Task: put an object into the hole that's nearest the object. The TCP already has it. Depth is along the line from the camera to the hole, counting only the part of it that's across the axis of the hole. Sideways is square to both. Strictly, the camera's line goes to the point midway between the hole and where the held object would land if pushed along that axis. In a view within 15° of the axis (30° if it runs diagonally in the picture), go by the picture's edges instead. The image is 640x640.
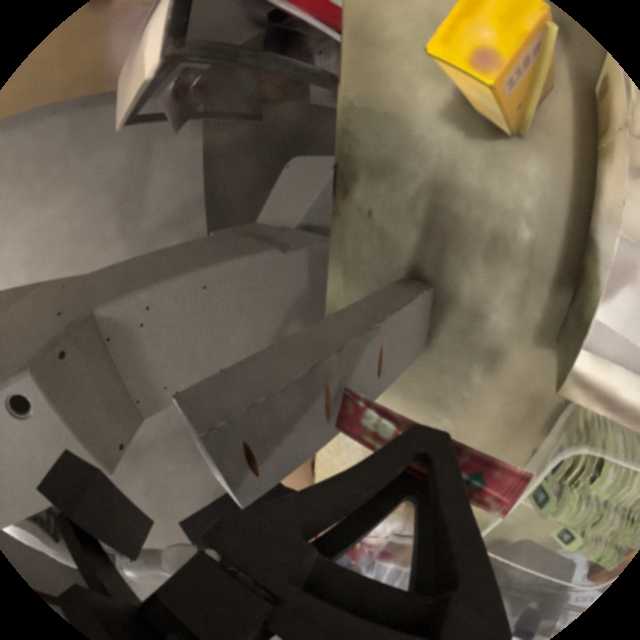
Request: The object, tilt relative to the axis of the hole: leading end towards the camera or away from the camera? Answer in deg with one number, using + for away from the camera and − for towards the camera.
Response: -2
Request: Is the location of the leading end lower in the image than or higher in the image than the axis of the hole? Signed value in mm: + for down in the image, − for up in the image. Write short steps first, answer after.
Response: Leading end at (339, 408), hole at (327, 405)
Gap along the axis ≈ 5.9 mm
Pushed straight in, it lands at (329, 402)
Its miss has a component of 3.2 px up in the image
Scale that way ≈ 2.12 px/mm
Offset = 3.2 / 2.12 = 1.5 mm
Answer: -1.5
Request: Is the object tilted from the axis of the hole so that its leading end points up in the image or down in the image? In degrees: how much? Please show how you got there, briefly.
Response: Leading end at (339, 408)
50 mm back along its center line: (437, 461)
If it were straight, that would be at (437, 461)
The difference has a component of 0.1 px down in the image
At about 2.57 px/mm, that's 0.1 / 2.57 = 0.0 mm
Its rear end leans asin(0.0 / 50) = 0° that way
Answer: 0°
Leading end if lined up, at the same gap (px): (337, 410)
